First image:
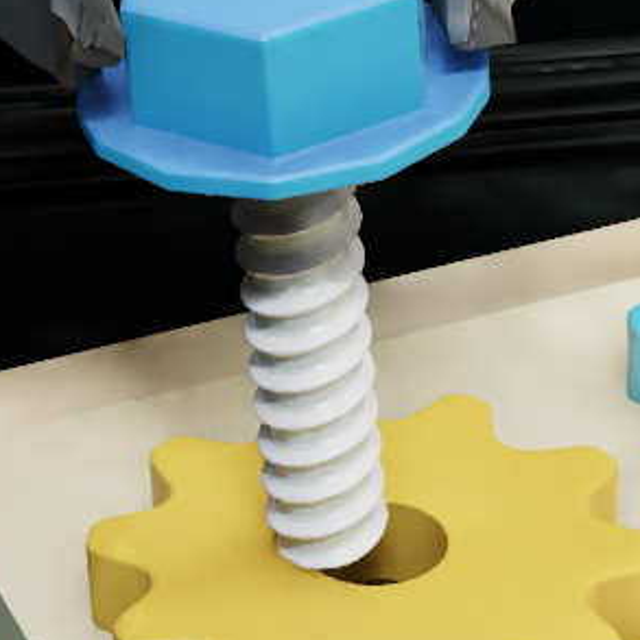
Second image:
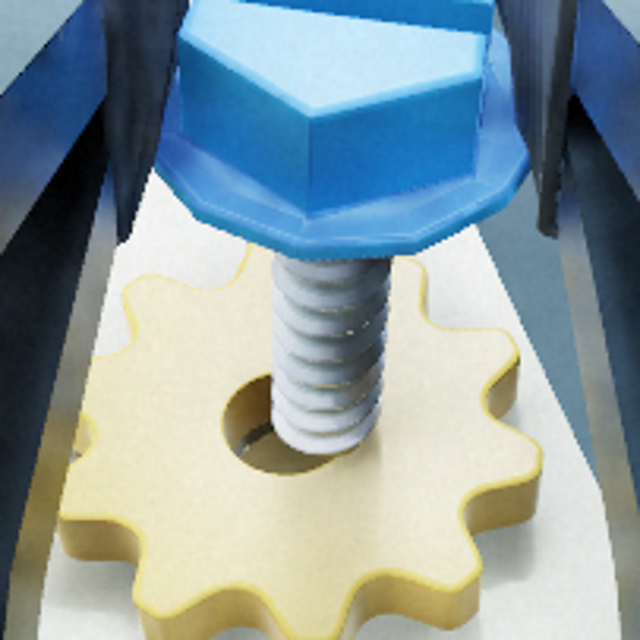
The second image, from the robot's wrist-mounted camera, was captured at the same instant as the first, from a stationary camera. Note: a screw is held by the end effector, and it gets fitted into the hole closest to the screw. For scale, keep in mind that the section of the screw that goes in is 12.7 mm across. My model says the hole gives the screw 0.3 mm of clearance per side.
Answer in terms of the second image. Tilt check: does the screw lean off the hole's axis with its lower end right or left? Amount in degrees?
3.5° left

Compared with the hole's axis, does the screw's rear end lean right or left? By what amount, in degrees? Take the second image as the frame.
3.5° right
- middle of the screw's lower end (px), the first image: (330, 539)
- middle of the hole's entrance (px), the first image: (374, 541)
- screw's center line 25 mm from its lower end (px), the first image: (307, 312)
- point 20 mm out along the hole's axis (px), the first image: (371, 358)
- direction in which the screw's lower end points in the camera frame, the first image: [0.09, 0.82, 0.57]
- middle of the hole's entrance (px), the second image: (286, 421)
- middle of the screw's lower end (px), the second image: (326, 416)
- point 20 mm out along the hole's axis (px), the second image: (275, 310)
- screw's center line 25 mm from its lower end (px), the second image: (331, 267)
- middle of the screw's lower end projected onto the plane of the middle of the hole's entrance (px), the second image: (326, 420)
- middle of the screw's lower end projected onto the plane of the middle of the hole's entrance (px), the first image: (330, 546)

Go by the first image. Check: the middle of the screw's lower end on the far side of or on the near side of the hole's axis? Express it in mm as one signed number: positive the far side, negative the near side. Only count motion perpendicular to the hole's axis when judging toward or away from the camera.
-0.6

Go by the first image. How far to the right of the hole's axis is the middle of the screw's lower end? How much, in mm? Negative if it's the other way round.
-4.1

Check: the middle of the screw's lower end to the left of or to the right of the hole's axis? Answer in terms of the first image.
left
